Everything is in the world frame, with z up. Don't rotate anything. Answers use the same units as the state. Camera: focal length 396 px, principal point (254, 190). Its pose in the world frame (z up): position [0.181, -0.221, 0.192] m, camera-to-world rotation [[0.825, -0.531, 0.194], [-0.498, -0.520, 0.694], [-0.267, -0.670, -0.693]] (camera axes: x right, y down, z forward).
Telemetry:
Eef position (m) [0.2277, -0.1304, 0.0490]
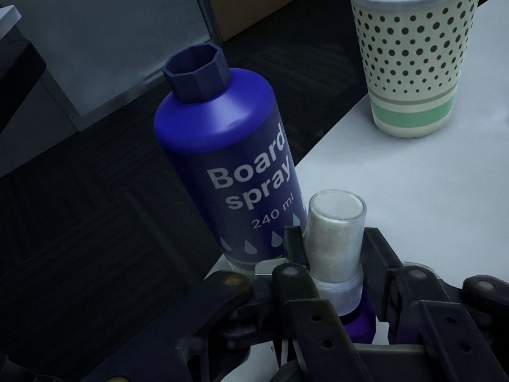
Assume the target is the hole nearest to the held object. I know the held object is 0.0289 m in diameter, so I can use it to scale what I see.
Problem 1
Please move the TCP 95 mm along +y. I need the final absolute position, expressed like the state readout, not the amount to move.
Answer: [0.2277, -0.0354, 0.0490]
